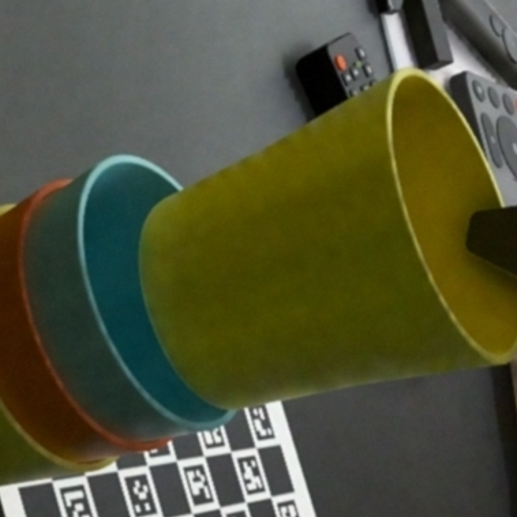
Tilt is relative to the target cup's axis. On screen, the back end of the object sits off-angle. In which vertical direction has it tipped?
Down
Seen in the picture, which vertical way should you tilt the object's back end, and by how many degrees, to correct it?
Up, 2°
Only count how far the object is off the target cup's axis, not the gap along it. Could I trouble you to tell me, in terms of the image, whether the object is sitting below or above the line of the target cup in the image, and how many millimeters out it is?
Below, 6.5 mm
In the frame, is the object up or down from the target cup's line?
It's down from the line in the frame.
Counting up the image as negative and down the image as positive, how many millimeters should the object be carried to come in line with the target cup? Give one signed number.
-6.5 mm
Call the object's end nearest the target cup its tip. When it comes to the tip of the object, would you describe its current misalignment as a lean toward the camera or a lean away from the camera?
Toward
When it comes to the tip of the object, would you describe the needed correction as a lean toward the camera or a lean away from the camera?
Away
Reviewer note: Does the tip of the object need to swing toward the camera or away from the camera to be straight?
The tip needs to swing 3° away from the camera.
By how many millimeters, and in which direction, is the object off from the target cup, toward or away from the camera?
2.8 mm away from the camera
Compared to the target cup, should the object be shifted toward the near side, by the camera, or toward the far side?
Toward the near side, 2.8 mm.
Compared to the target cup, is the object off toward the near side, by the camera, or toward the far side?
Toward the far side, 2.8 mm.
